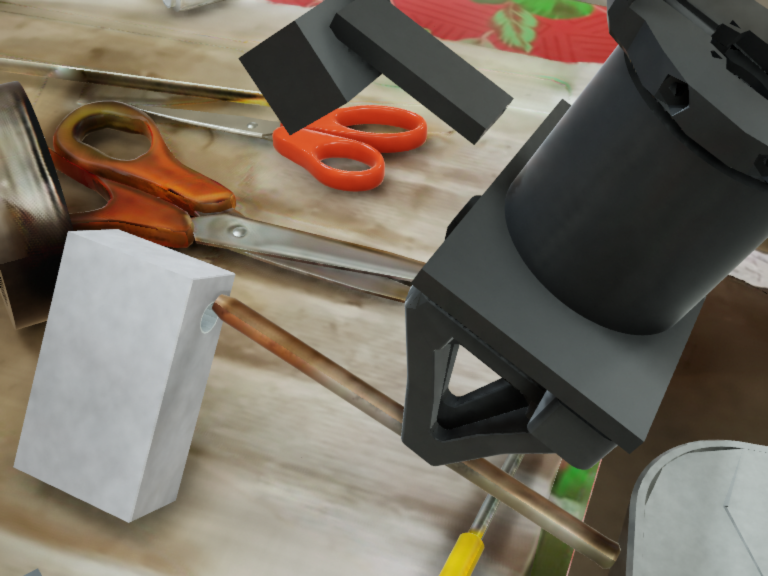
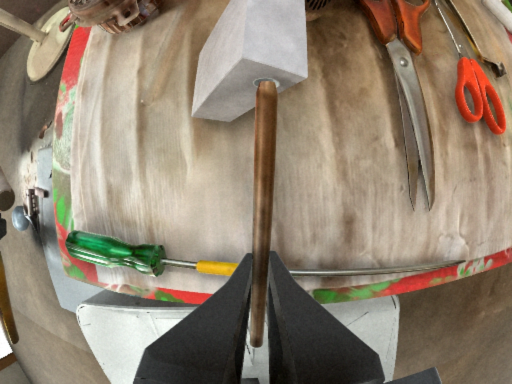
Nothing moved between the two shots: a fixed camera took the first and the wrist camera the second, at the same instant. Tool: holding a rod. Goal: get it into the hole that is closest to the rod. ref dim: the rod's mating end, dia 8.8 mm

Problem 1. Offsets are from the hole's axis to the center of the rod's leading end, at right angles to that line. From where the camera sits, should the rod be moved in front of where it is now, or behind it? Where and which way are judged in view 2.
behind
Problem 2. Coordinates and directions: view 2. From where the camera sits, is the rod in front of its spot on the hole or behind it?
in front
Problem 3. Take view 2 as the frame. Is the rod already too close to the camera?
Yes
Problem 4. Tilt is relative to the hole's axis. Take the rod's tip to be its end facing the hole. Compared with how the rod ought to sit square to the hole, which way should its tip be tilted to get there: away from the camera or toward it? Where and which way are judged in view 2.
Away from the camera
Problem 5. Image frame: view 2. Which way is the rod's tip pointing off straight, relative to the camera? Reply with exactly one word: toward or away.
toward
